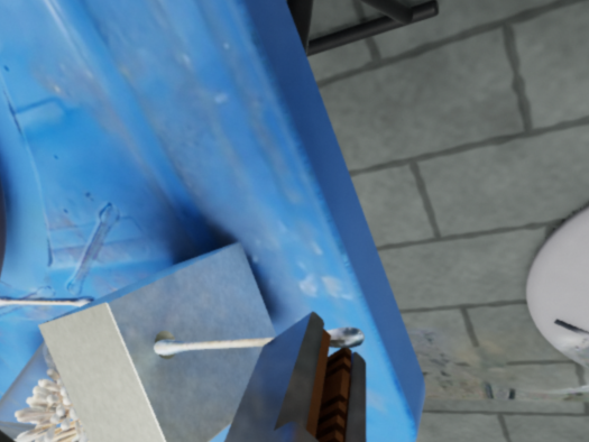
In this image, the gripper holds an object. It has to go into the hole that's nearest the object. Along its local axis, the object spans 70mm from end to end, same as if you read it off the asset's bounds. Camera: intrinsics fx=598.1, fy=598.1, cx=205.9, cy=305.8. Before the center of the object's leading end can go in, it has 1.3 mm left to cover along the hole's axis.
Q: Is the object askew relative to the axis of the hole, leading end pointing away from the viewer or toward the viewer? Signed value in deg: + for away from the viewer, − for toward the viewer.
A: +3.7
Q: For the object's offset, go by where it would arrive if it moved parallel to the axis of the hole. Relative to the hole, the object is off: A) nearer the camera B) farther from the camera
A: A
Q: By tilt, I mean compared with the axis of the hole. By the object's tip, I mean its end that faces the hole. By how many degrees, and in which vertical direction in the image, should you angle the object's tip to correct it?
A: 6.2° down
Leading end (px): (156,347)
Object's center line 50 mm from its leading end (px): (287,340)
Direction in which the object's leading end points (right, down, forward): [-0.69, 0.08, 0.72]
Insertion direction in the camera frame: [-0.71, 0.20, 0.68]
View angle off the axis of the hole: 42.8°
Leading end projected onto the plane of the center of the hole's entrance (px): (153,348)
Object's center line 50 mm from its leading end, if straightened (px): (291,316)
